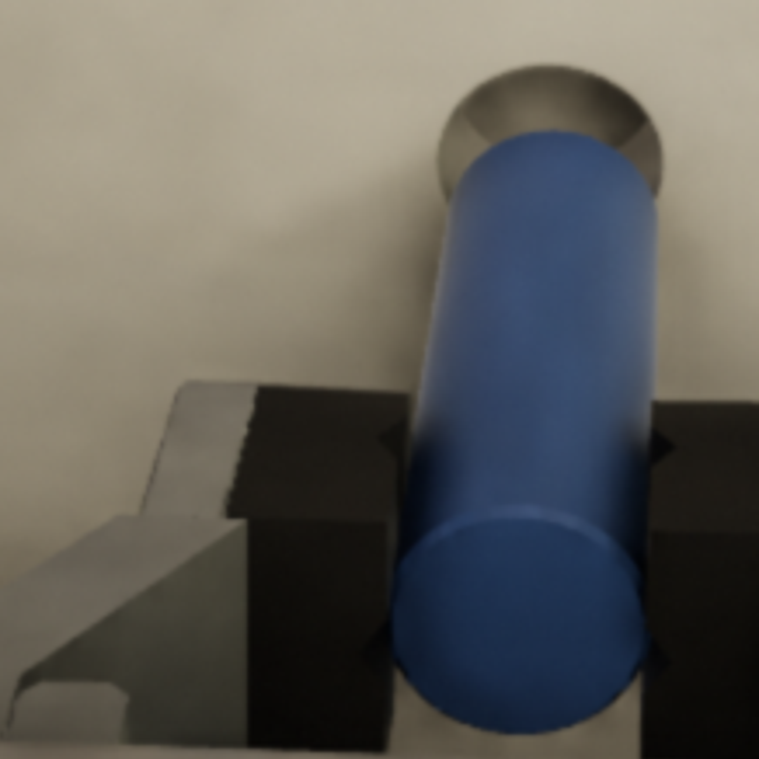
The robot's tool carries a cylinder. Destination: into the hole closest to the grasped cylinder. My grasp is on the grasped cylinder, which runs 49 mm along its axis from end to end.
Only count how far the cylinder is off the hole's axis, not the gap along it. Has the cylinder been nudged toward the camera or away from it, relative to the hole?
Away from it
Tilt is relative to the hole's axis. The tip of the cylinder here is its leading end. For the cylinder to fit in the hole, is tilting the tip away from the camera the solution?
No
